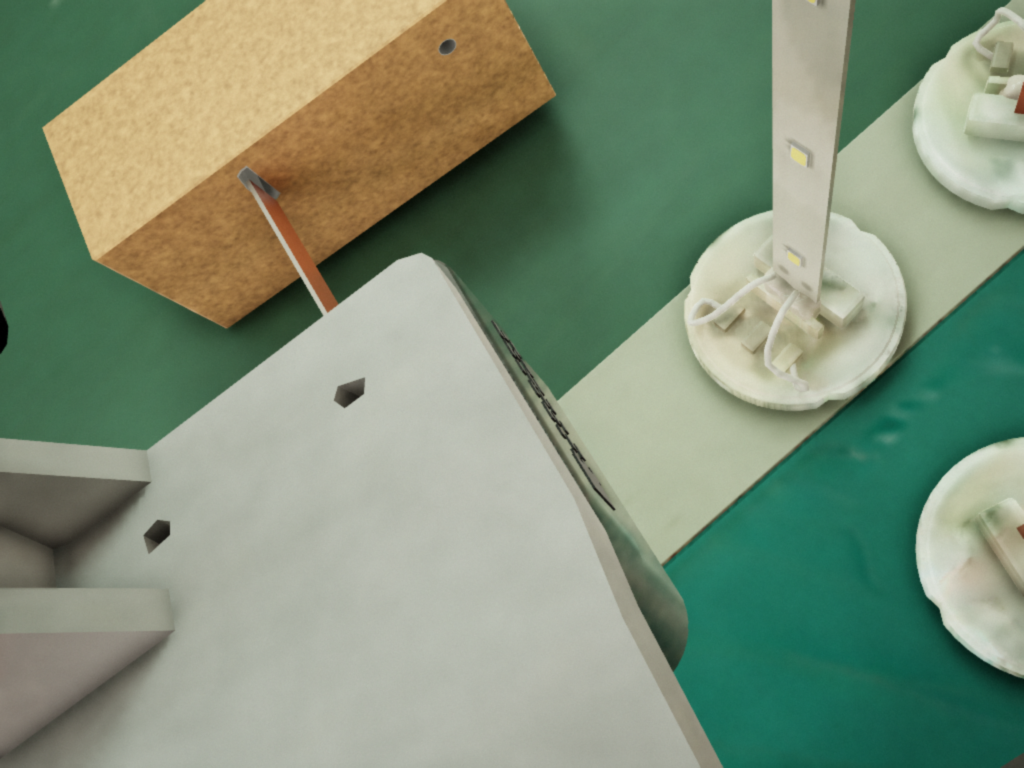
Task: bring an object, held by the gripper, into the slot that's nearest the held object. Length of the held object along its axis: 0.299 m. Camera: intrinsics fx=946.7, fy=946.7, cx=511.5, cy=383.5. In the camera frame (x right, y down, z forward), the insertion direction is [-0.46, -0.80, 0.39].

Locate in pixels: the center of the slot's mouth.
(257, 186)
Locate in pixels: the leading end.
(261, 191)
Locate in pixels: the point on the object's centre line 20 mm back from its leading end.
(301, 263)
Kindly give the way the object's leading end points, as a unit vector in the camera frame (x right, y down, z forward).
[-0.49, -0.78, 0.38]
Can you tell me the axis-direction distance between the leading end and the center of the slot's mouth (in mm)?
1.0 mm
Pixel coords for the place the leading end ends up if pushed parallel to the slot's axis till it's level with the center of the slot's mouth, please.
(259, 187)
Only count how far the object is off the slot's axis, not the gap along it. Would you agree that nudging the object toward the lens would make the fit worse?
No
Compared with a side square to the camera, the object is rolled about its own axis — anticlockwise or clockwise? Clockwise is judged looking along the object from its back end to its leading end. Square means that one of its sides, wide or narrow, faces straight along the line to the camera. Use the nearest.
anticlockwise
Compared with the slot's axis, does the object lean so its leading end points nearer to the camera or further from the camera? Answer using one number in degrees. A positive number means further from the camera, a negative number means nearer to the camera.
0
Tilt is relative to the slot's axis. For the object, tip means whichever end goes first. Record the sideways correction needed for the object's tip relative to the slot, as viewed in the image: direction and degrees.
Right, 2°
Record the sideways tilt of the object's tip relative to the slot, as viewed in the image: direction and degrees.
Left, 2°
